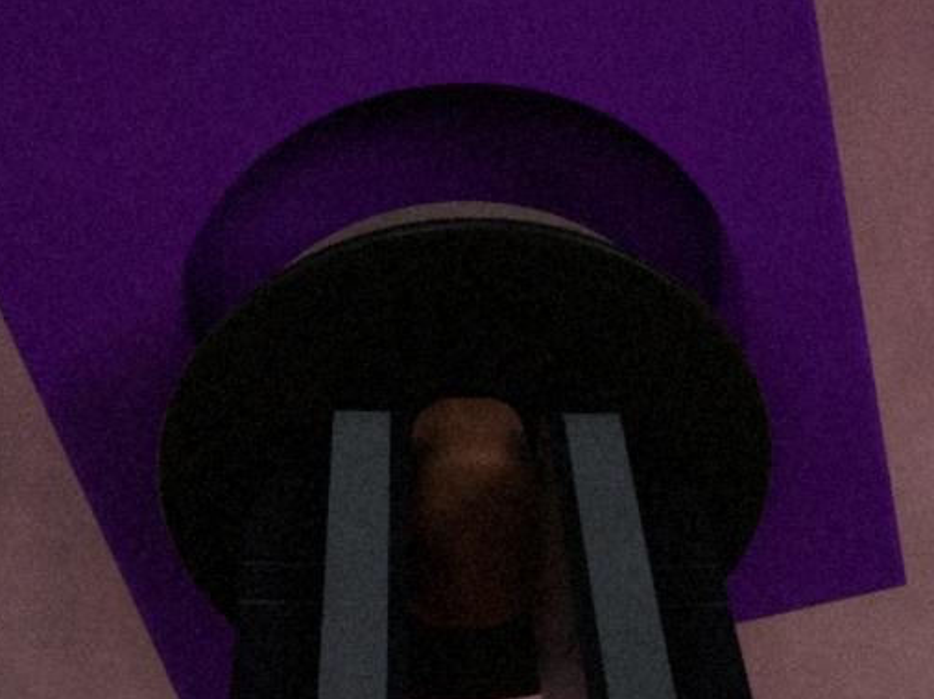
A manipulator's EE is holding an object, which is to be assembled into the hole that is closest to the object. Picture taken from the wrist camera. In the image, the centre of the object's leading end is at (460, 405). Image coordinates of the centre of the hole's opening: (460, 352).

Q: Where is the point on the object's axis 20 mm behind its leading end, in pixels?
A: (469, 532)
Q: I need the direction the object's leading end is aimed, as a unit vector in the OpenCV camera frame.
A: [-0.03, -0.52, 0.85]
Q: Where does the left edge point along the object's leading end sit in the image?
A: (223, 426)
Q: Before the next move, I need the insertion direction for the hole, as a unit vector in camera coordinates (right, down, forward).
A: [-0.04, -0.47, 0.88]
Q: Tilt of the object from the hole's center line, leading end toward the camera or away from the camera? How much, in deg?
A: Toward, 4 degrees
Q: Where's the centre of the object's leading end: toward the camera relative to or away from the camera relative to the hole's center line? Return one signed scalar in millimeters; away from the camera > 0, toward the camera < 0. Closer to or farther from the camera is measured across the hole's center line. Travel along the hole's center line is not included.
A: 4.3
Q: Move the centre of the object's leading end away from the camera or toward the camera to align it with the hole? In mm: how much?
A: Toward, 4.3 mm
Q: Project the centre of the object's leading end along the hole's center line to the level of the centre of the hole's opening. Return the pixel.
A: (458, 387)
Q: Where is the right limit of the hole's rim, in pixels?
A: (747, 323)
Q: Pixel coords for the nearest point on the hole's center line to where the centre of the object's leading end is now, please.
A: (462, 369)
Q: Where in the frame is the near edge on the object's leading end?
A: (438, 198)
